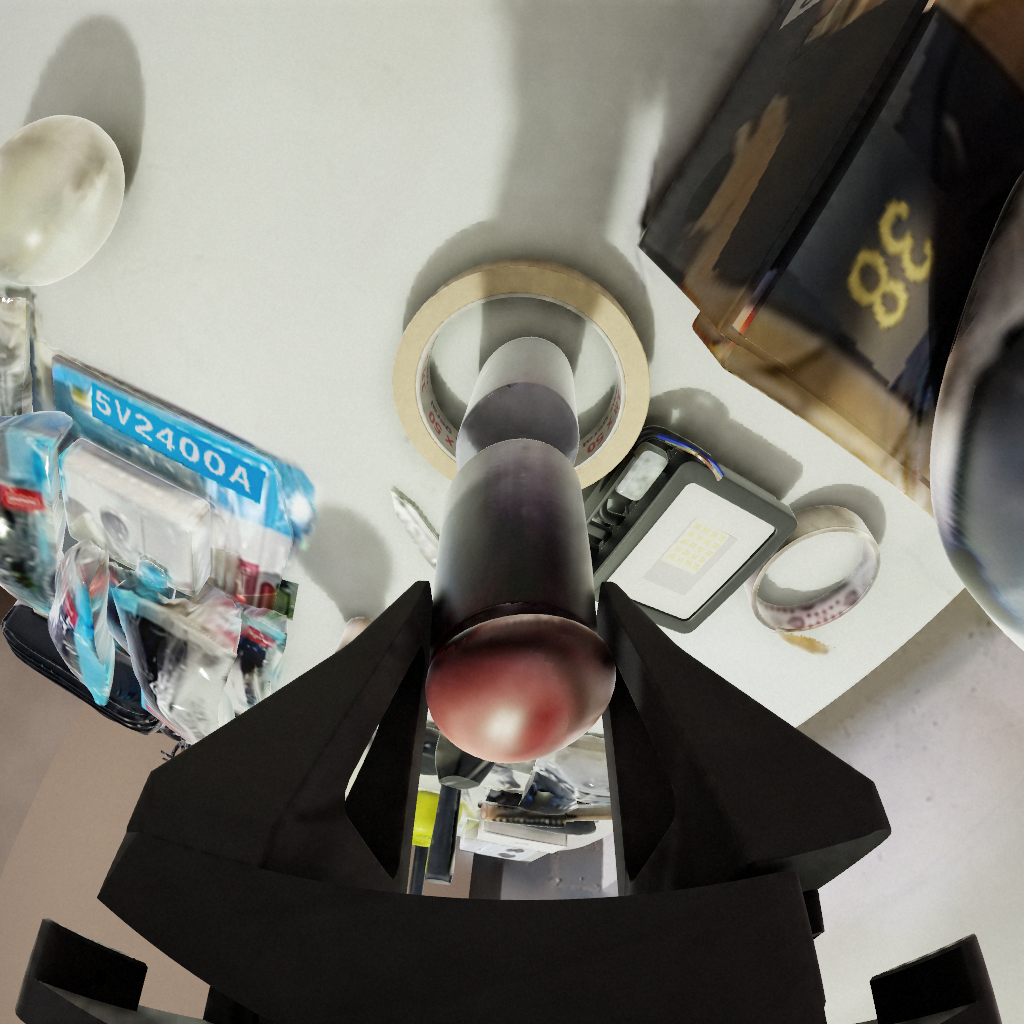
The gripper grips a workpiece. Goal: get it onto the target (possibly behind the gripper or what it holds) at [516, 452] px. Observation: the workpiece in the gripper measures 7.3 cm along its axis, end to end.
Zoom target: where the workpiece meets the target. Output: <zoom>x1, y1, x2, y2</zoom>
<zoom>270, 240, 810, 780</zoom>
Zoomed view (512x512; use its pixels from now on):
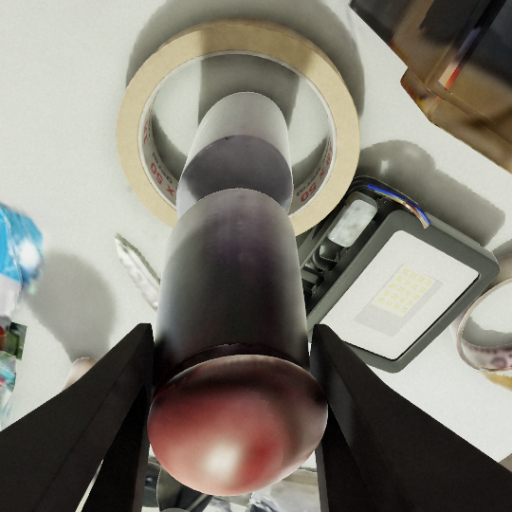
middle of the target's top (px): (233, 201)
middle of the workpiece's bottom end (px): (228, 259)
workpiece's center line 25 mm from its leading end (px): (229, 311)
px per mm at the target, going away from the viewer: 2.5
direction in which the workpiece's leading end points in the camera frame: [0.00, -0.56, 0.83]
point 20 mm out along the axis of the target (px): (229, 234)
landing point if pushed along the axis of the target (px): (233, 217)
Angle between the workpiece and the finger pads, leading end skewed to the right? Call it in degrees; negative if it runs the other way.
-1
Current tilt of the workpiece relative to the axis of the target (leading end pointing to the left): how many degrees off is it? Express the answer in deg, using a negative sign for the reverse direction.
4
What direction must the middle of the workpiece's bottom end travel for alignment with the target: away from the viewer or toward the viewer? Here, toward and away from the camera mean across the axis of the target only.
toward
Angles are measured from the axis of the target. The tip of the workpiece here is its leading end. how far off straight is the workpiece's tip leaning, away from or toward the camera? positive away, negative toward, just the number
+4°
